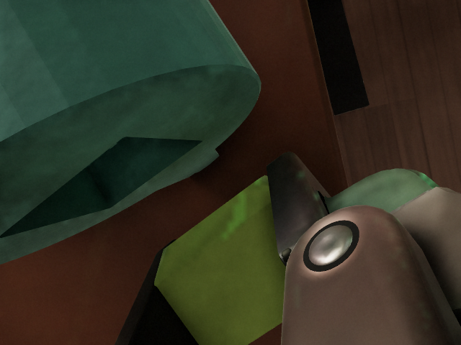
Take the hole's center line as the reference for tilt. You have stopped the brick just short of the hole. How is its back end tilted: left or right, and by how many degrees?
Right, 5°

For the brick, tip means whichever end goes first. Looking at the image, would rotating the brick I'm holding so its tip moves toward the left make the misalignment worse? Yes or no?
Yes

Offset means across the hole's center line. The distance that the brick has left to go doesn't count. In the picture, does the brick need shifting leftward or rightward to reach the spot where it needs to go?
It needs shifting leftward.
